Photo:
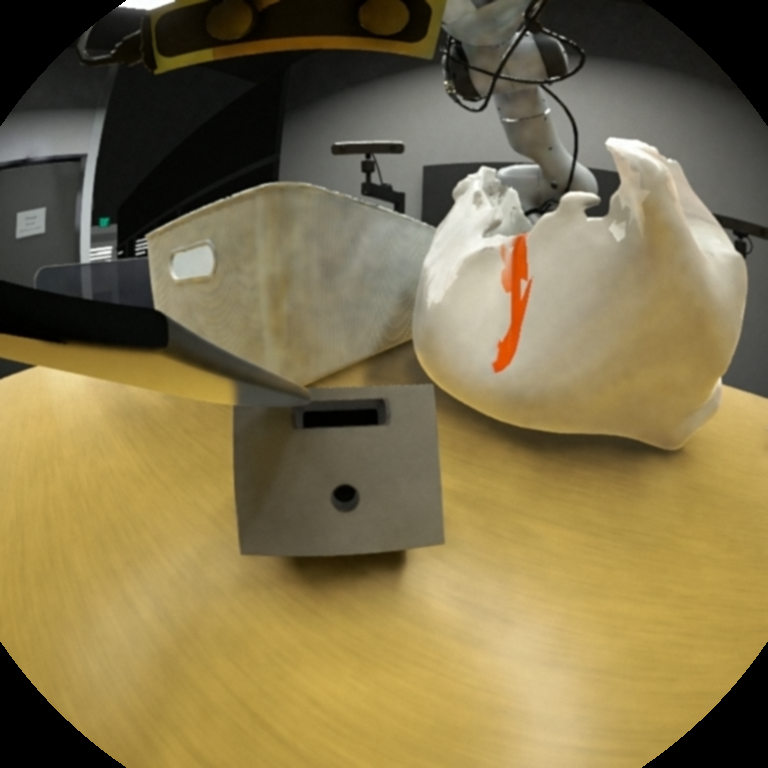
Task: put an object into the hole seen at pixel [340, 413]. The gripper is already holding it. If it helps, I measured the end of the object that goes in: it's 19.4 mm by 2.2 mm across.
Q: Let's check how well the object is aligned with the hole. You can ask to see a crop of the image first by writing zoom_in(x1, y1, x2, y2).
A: zoom_in(130, 140, 490, 500)
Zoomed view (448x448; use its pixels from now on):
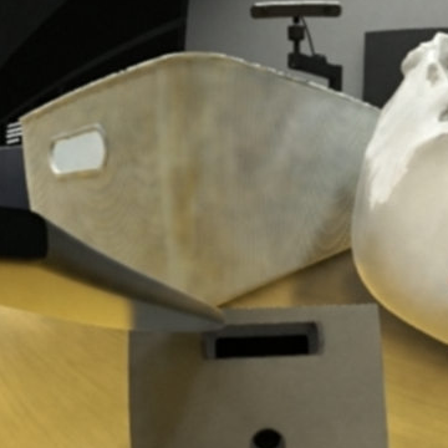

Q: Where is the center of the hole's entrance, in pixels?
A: [262, 340]

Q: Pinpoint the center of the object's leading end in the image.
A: [188, 327]

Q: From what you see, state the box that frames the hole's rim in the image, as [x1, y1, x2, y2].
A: [205, 321, 319, 358]

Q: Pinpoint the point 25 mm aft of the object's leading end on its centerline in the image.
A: [157, 318]

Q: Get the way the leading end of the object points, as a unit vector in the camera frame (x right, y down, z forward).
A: [-0.13, 0.11, 0.99]

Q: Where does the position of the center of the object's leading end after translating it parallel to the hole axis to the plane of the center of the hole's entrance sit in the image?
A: [189, 328]

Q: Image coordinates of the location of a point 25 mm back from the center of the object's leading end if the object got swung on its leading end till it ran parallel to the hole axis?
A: [159, 298]

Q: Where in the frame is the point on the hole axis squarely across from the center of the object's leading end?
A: [262, 339]

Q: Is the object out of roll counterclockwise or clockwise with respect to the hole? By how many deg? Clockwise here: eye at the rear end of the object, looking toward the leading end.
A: 1° clockwise

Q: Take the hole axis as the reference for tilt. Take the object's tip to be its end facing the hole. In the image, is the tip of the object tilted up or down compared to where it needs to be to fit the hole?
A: up

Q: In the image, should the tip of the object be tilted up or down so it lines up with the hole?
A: down

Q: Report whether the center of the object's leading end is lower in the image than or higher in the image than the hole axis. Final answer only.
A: Higher

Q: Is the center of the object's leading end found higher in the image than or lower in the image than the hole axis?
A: Higher
